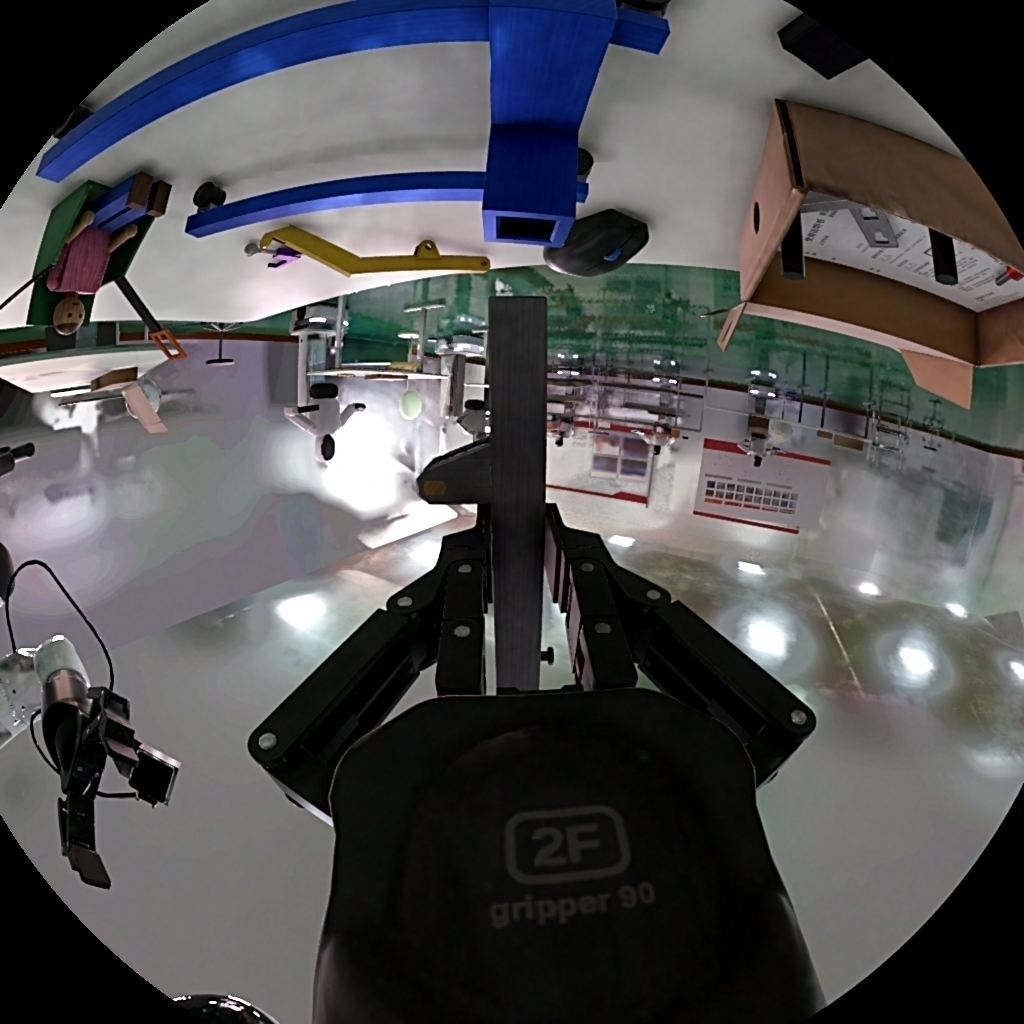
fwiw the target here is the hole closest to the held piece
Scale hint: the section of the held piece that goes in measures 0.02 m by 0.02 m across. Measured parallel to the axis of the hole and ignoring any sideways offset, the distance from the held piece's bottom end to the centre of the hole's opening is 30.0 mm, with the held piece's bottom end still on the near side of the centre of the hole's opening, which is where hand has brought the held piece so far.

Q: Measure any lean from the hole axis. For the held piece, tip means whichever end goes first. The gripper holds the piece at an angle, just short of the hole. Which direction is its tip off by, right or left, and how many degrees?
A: Left, 4 degrees
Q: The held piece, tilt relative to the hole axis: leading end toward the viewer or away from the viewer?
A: Toward
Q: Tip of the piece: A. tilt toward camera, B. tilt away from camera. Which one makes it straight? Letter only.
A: B
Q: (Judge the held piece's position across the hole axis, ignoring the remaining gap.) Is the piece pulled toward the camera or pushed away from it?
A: pulled
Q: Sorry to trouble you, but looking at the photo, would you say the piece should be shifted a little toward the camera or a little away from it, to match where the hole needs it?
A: away
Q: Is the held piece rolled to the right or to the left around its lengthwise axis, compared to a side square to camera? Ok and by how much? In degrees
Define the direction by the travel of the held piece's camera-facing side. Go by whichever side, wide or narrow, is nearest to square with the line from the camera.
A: Right, 3 degrees
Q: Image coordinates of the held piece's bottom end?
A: x=516, y=300
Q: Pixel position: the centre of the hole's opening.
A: x=526, y=229
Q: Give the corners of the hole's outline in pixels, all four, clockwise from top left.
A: x=497, y=216, x=558, y=221, x=550, y=242, x=497, y=237
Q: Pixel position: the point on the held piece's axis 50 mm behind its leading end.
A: x=517, y=434
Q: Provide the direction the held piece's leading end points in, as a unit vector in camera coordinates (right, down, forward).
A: [0.00, -0.95, -0.33]
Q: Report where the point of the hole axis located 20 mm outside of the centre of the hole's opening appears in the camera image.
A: x=522, y=277
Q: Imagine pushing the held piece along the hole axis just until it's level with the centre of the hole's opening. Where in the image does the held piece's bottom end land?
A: x=521, y=227
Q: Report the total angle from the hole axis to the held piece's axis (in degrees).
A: 5 degrees
